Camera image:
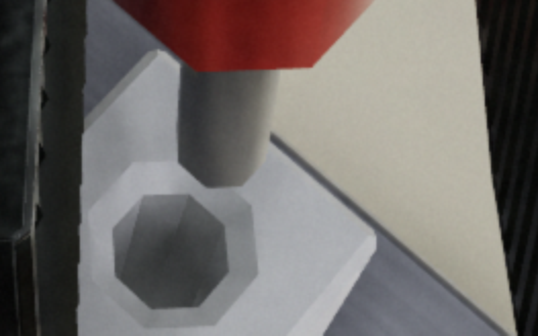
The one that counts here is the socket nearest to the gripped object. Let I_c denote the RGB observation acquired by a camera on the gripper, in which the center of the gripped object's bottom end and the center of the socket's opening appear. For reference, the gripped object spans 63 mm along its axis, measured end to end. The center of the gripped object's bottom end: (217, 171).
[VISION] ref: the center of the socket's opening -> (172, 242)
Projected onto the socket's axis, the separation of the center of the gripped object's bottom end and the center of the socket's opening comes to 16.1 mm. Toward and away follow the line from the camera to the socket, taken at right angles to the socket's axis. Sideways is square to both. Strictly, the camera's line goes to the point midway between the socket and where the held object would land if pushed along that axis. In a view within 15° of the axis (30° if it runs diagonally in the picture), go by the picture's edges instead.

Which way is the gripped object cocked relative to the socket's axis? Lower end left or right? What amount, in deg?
right, 5 degrees
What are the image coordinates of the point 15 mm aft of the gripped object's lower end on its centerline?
(227, 84)
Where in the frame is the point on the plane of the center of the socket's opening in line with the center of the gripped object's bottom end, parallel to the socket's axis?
(191, 243)
